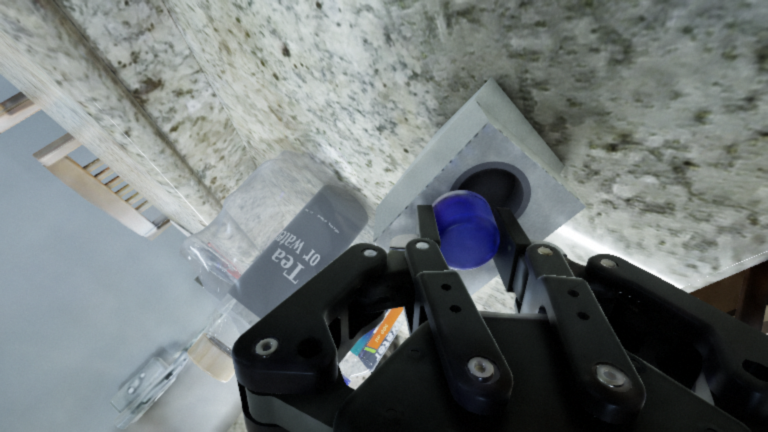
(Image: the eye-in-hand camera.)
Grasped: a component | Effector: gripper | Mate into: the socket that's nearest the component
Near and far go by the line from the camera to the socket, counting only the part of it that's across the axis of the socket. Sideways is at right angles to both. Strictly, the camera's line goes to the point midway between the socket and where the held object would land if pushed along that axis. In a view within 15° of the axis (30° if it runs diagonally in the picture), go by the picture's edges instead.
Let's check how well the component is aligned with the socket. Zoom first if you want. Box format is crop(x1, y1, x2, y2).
crop(360, 110, 580, 330)
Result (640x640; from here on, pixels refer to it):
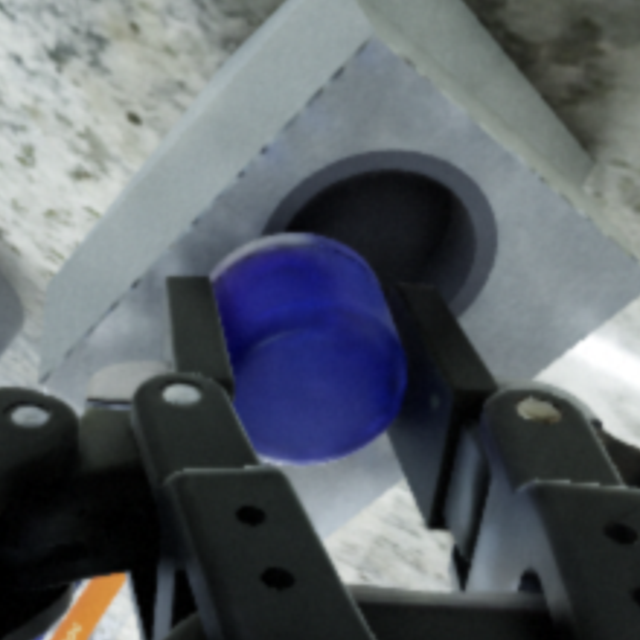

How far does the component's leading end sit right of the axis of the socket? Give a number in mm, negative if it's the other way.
-16

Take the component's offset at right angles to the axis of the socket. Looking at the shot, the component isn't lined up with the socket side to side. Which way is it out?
Left

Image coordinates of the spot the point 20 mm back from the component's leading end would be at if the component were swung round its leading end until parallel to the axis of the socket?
[306, 386]

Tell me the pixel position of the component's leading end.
[287, 313]

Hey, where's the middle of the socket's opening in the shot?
[374, 259]

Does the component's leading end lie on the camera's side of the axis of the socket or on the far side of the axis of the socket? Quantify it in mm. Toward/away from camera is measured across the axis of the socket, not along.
far side, 3 mm

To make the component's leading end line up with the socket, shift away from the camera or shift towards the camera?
towards

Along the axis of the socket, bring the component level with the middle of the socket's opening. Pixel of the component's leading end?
[284, 302]

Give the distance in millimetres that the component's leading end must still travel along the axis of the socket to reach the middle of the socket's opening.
3 mm

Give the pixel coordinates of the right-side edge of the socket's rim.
[474, 226]

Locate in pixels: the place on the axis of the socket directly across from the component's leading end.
[379, 269]

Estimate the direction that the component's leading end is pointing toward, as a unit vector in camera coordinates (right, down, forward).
[0.05, -0.52, 0.85]

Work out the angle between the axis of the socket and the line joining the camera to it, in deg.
33°
